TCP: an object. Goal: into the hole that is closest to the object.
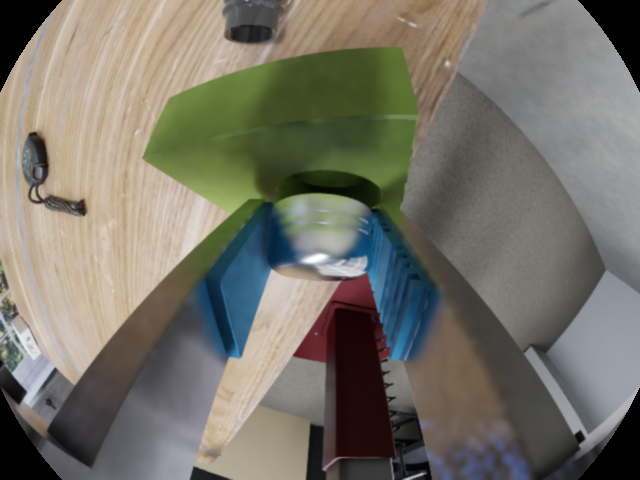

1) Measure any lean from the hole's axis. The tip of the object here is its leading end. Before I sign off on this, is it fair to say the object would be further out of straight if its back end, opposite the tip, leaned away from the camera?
No
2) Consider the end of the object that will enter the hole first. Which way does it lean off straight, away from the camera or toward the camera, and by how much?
Away from the camera, 3°
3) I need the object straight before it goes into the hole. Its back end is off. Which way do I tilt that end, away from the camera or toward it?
Away from the camera.
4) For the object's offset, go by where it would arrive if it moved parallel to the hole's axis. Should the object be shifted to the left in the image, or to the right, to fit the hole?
It should be shifted to the right.
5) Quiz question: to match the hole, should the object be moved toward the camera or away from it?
Away from it
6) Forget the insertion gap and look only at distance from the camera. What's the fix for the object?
Move it away from the camera.
